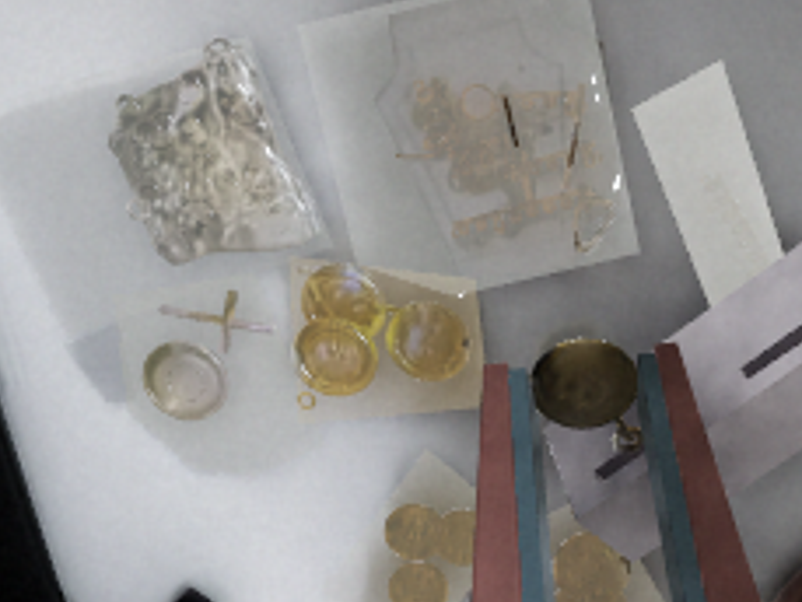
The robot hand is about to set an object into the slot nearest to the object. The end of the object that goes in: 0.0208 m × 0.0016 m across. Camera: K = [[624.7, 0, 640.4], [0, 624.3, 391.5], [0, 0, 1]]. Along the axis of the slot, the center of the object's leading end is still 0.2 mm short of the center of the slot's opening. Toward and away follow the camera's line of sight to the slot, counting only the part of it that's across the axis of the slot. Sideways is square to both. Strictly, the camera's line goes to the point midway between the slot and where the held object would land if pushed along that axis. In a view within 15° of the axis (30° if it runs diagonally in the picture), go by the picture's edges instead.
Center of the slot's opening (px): [639, 447]
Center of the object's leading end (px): [636, 449]
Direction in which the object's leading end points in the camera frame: [0.46, 0.64, 0.61]
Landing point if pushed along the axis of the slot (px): [636, 449]
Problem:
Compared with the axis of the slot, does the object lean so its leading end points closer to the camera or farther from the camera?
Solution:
Closer
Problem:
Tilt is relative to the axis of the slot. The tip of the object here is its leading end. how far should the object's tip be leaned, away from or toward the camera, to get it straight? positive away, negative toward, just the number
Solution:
+5°
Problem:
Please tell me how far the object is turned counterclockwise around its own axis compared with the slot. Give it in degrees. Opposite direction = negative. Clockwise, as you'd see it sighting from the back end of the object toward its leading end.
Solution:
-9
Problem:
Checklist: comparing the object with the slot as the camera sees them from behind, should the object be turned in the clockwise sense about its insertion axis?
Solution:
No
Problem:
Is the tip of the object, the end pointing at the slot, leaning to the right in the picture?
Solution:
No
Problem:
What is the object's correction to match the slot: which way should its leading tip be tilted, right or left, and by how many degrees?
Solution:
Right, 5 degrees
